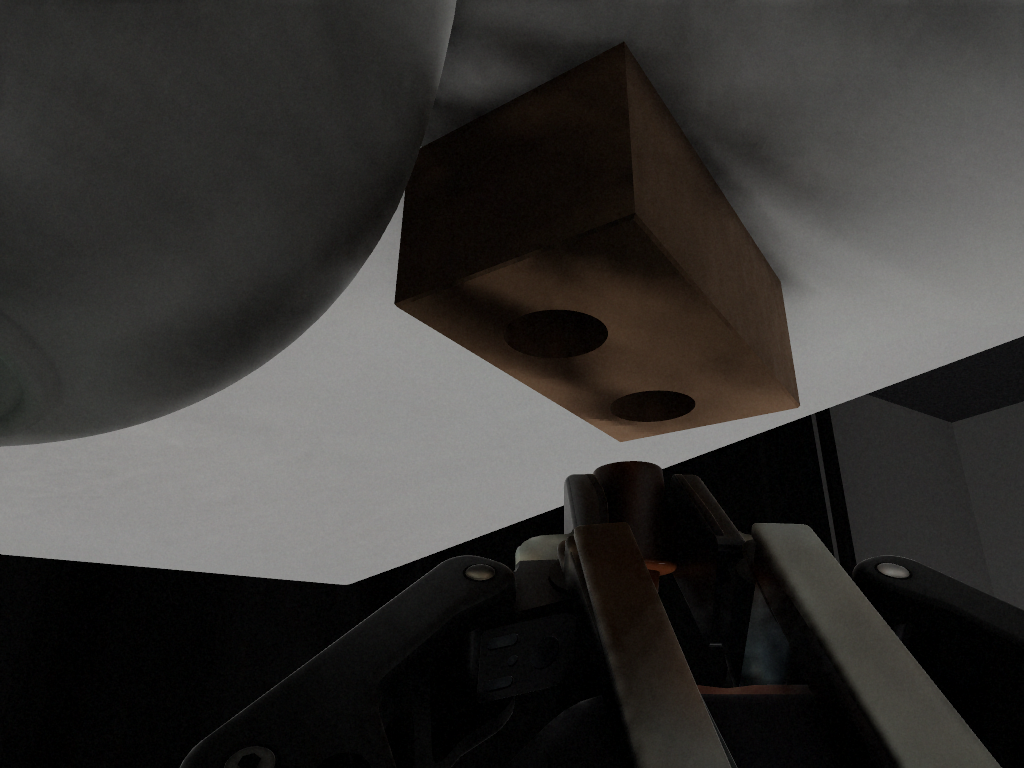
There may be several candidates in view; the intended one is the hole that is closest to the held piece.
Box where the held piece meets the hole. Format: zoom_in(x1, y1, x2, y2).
zoom_in(540, 340, 810, 610)
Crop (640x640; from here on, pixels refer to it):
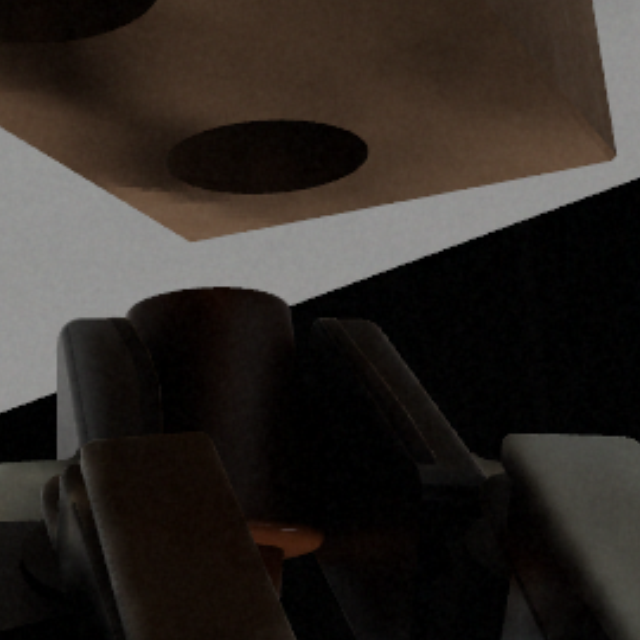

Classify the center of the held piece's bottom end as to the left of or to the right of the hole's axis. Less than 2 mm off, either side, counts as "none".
left

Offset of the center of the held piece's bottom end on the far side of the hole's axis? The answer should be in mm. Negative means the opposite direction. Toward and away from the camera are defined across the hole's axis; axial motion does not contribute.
+2.1

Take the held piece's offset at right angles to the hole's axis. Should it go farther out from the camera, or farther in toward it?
Farther in toward the camera, 2.1 mm.

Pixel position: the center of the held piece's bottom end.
(206, 311)

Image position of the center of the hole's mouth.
(265, 159)

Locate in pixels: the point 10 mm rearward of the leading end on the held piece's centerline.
(214, 406)

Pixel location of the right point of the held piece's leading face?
(290, 306)

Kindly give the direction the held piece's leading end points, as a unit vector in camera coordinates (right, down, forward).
[-0.01, -0.91, 0.41]

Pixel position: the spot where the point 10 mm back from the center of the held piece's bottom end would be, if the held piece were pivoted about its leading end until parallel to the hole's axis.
(211, 406)

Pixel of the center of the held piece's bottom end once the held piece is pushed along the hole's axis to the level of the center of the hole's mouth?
(199, 169)
